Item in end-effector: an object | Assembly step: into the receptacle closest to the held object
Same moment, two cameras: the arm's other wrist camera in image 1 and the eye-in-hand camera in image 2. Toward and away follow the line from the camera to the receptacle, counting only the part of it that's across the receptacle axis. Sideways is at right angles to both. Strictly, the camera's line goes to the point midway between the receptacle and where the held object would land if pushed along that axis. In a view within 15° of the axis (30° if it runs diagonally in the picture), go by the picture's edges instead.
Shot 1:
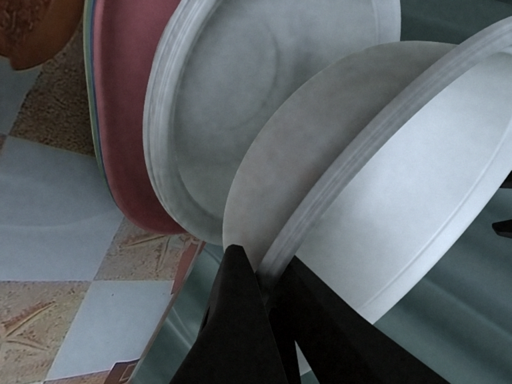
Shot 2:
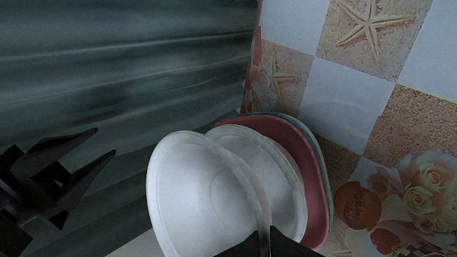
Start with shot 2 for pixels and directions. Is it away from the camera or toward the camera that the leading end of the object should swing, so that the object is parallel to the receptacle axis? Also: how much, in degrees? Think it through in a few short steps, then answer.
Leading end at x=232, y=201
30 mm back along its center line: x=207, y=213
If it were straight, that would be at x=207, y=218
The difference has a component of 1.8 px toward the camera
At about 0.65 px/mm, that's 1.8 / 0.65 = 2.8 mm
Its tail end leans asin(2.8 / 30) = 5° that way, so its leading end points away from the camera
So: 5° toward
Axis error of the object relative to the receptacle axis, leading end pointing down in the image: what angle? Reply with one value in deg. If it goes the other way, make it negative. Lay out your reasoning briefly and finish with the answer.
Leading end at x=232, y=201
30 mm back along its center line: x=207, y=213
If it were straight, that would be at x=207, y=218
The difference has a component of 4.2 px up in the image
At about 1.28 px/mm, that's 4.2 / 1.28 = 3.3 mm
Its tail end leans asin(3.3 / 30) = 6° that way, so its leading end points down in the image
So: 6
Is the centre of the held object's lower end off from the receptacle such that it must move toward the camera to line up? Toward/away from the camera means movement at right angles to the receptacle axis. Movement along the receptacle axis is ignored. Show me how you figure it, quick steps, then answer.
Shot 2: leading end at x=232, y=201, receptacle at x=239, y=193
Shot 1: leading end at x=315, y=159, receptacle at x=301, y=108
Let g be the gap along the axis, d the offset away from shot 2's camera, and s the offset downward in shot 2
s ≈ 2.1 mm
In shot 2 it looks 8.5 mm out along the axis: 0.79 g + 0.61 d = 8.5
In shot 1 it looks 14.2 mm across the axis (down is positive): -0.83 d - 0.56 s = 14.2
Solving: g = 25.1 mm, d = -18.5 mm
So: no
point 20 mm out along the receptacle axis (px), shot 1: x=338, y=127
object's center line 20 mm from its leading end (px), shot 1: x=355, y=192
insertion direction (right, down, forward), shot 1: [-0.66, -0.47, 0.58]
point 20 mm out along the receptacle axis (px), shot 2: x=225, y=203
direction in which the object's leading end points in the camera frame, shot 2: [0.69, -0.15, 0.71]
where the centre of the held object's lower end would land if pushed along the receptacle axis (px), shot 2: x=250, y=188
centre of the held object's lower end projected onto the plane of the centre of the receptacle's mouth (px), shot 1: x=268, y=132
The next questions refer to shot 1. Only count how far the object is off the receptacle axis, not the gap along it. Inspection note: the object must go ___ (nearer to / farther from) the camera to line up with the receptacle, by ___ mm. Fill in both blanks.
Farther from, 11.4 mm
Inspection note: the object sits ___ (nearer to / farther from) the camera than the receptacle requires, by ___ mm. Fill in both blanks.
Nearer to, 11.4 mm
